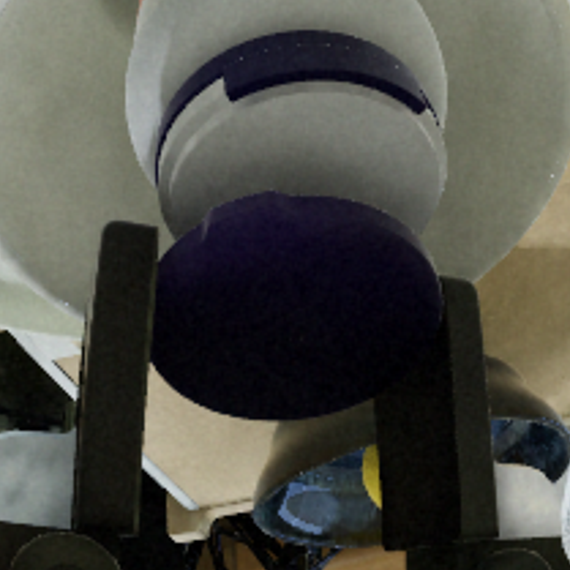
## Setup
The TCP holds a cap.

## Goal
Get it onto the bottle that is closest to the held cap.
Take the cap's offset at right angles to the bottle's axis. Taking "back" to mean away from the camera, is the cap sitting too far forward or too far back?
too far back

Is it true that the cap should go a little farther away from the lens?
No

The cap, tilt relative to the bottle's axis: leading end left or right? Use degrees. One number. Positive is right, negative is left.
-1

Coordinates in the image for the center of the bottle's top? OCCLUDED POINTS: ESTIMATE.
(308, 206)

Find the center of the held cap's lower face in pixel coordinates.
(290, 308)

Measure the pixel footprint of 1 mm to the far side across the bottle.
5.7

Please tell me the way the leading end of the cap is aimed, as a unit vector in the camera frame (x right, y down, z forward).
[-0.16, -0.61, 0.78]

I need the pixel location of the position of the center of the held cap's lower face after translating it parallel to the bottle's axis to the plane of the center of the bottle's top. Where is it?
(283, 263)
